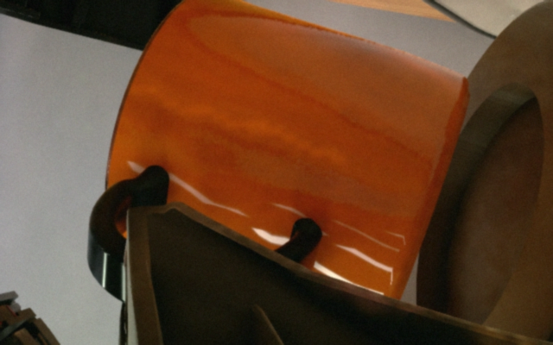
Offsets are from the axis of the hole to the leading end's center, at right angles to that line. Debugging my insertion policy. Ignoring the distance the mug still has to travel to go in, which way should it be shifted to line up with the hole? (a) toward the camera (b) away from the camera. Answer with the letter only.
b

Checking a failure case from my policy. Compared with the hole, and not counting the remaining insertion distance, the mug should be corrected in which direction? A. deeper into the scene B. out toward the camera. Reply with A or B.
A

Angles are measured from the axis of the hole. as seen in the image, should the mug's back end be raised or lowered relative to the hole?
it should be lowered.

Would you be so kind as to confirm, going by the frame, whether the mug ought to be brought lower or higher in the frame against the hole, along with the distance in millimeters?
Higher, 1.6 mm

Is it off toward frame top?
No

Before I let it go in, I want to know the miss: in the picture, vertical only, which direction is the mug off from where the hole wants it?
Down

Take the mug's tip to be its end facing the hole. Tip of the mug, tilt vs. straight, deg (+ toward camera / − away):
15°
